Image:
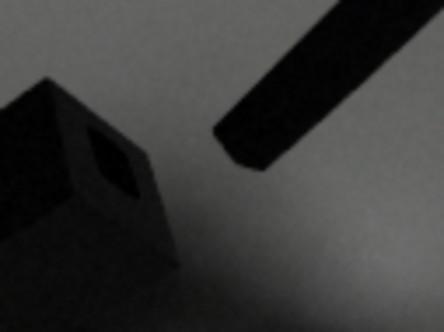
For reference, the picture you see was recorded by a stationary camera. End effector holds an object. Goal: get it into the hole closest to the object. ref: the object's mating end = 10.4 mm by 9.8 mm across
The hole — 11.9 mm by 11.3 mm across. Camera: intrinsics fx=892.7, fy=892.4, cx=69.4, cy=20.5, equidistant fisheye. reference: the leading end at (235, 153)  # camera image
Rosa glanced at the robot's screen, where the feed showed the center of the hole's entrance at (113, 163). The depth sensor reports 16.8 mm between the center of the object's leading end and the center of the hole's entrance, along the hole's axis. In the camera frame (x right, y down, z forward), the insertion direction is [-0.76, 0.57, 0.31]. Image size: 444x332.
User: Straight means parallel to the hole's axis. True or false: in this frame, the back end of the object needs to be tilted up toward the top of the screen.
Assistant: False
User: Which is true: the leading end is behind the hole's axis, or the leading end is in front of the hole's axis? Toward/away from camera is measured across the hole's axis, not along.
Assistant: Behind
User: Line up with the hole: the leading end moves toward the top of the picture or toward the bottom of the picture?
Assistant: Up
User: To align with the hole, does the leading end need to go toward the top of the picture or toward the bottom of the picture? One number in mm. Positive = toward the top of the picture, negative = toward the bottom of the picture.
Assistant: 9.3
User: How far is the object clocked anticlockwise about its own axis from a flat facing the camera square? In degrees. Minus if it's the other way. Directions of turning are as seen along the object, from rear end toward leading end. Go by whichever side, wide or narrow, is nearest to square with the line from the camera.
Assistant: -28.8
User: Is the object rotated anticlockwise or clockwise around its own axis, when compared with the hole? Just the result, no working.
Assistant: Anticlockwise
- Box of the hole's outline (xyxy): [87, 126, 139, 199]
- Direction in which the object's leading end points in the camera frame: [-0.66, 0.70, 0.27]
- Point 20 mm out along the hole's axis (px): (215, 95)
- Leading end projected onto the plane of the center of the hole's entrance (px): (150, 207)
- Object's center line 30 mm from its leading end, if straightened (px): (395, 46)
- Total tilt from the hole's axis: 9.6°
